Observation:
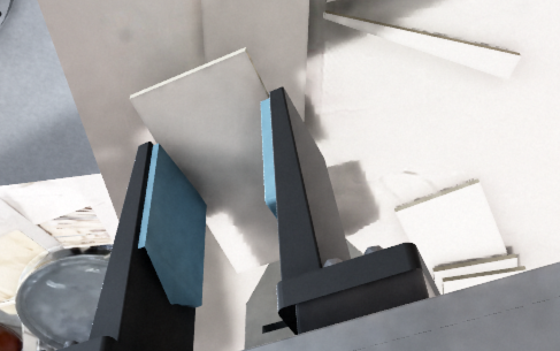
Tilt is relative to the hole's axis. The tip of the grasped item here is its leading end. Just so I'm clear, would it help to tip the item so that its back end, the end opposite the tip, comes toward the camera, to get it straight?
Yes

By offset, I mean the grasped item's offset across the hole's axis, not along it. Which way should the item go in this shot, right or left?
It should go left.

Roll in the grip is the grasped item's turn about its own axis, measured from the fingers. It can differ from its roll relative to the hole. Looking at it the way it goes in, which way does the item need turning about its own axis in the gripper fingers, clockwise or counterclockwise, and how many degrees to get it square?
2° clockwise

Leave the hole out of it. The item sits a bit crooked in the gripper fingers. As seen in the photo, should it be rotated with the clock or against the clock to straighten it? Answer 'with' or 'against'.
with

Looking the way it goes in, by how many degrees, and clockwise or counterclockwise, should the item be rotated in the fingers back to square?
It should be rotated 2° clockwise back to square.

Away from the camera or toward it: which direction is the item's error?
Away from the camera.

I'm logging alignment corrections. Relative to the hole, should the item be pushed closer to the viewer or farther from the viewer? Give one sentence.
It should be pushed closer to the viewer.
